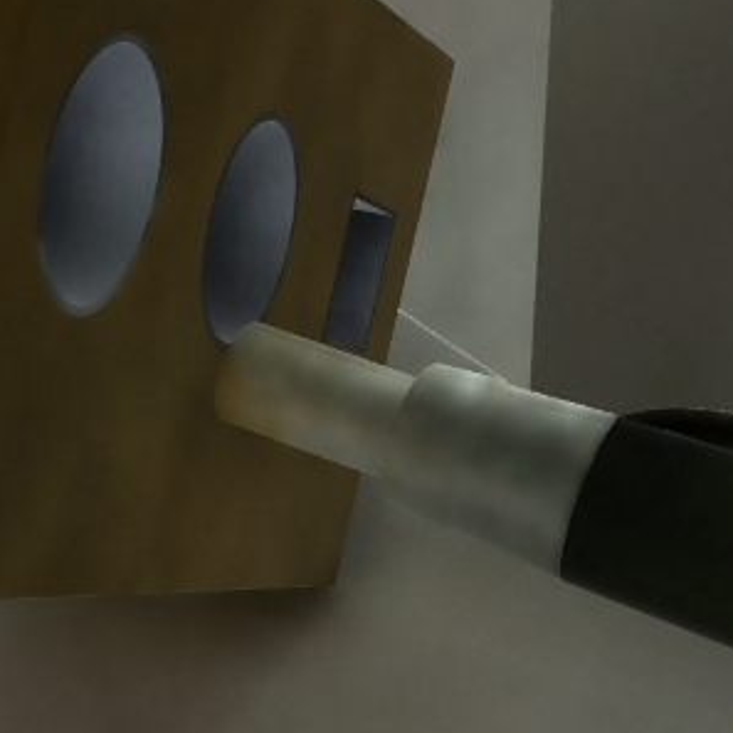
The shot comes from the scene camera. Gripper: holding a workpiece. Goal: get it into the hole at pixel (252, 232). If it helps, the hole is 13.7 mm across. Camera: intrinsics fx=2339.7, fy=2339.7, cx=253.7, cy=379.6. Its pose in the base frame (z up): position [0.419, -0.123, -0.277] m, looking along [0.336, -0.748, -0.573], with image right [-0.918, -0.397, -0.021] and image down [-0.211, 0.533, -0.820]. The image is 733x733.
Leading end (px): [235, 369]
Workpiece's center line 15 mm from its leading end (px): [471, 454]
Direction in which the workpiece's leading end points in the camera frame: [-0.89, -0.32, 0.32]
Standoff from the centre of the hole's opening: 2.3 mm
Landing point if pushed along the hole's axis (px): [200, 360]
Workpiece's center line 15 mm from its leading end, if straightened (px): [478, 424]
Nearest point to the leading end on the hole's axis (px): [286, 239]
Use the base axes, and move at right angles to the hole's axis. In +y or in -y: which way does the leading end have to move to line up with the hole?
-y
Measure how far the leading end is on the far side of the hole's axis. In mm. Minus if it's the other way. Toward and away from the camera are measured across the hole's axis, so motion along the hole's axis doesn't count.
-4.0
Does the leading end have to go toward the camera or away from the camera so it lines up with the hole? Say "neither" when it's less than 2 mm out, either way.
Away
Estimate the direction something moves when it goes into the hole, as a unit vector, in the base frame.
[1.00, 0.00, 0.00]
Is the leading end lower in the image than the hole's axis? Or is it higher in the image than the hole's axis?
Lower
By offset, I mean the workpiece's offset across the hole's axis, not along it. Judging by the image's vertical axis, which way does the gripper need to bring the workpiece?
Up
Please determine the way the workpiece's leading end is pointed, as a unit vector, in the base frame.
[0.99, -0.06, 0.10]
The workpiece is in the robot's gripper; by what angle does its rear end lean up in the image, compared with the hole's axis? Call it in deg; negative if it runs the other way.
-7
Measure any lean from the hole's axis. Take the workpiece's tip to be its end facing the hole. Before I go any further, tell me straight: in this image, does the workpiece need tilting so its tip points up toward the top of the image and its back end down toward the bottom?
No
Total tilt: 7°
